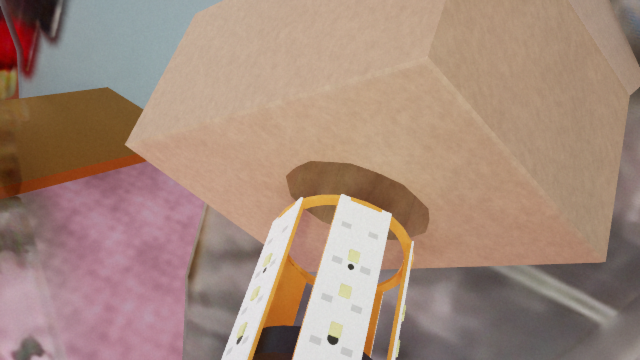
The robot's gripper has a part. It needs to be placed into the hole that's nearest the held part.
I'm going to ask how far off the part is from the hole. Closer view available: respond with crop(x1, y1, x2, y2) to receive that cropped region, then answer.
crop(140, 10, 490, 360)
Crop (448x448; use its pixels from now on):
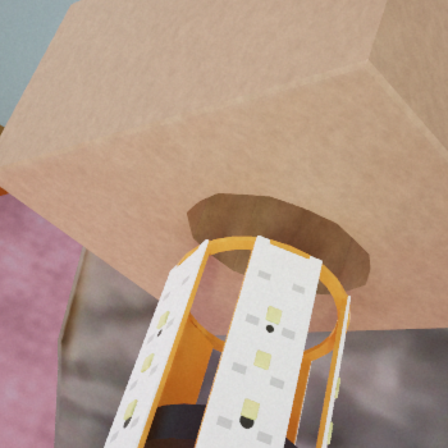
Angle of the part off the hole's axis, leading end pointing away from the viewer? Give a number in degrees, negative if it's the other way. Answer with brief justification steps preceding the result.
If it were straight, the part would be seen about 68° from end-on
It's seen about 49° from end-on
Its tail end leans 68 - 49 = 19° toward the viewer, so its leading end points away from the viewer
Final answer: 19
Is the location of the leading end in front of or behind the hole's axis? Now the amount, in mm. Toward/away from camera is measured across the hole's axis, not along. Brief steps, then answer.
Leading end at (259, 302), hole at (277, 247)
Gap along the axis ≈ 13.0 mm
Pushed straight in, it lands at (276, 250)
Its miss has a component of 3.3 px away from the viewer
Scale that way ≈ 1.99 px/mm
Offset = 3.3 / 1.99 = 1.7 mm
Final answer: 1.7 mm behind
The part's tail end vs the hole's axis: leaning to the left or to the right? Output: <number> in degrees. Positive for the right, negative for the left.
3
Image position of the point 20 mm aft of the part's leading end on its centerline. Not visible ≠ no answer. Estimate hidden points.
(239, 376)
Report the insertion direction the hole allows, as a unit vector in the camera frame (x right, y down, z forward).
[0.31, -0.84, 0.45]
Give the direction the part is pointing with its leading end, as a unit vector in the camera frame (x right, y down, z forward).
[0.22, -0.67, 0.71]
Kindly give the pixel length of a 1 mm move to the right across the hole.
4.6
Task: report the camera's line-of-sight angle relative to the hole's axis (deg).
64
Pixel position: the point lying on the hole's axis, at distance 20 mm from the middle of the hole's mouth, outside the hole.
(249, 329)
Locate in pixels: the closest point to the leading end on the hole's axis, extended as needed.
(259, 299)
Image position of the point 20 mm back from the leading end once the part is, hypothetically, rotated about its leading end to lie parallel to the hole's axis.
(230, 388)
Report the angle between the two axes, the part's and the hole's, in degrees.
19
